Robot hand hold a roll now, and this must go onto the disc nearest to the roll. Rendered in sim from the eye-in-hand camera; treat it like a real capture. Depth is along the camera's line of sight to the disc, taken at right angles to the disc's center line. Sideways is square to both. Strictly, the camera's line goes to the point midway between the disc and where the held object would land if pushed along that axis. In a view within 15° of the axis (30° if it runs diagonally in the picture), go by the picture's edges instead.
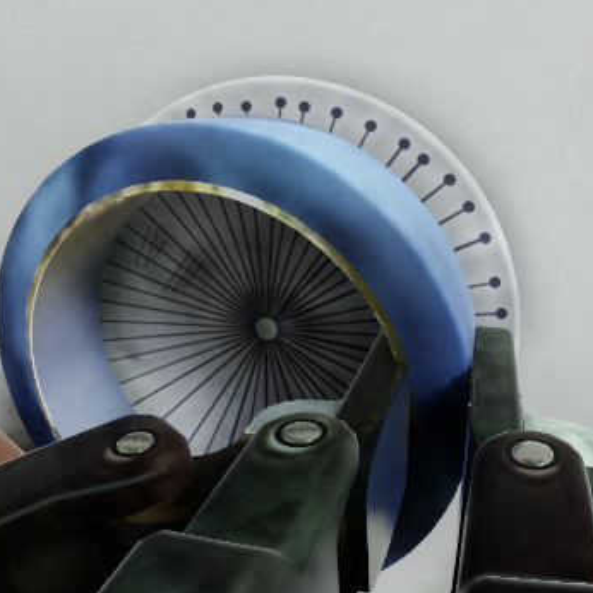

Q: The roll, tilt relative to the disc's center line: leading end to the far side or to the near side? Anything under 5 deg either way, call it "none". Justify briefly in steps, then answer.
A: If it were straight, the roll would be seen about 32° from end-on
It's seen about 34° from end-on
Its tail end leans 34 - 32 = 2° to the far side, so its leading end points to the near side
Answer: none
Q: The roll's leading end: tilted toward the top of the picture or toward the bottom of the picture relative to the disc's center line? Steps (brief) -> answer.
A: Leading end at [244, 348]
20 mm back along its center line: [201, 395]
If it were straight, that would be at [200, 389]
The difference has a component of 5.2 px toward the bottom of the picture
At about 5.58 px/mm, that's 5.2 / 5.58 = 0.9 mm
Its tail end leans asin(0.9 / 20) = 3° that way, so its leading end points toward the top of the picture
Answer: Up
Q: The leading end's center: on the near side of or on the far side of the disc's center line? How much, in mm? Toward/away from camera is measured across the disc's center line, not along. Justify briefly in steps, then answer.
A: Leading end at [244, 348], disc at [265, 329]
Gap along the axis ≈ 3.3 mm
Pushed straight on, it lands at [250, 343]
Its miss has a component of 20.3 px to the far side
Scale that way ≈ 4.11 px/mm
Offset = 20.3 / 4.11 = 4.9 mm
Answer: Far side, 4.9 mm
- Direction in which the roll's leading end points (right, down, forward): [0.29, -0.48, 0.83]
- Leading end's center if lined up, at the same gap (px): [259, 334]
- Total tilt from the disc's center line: 3 deg
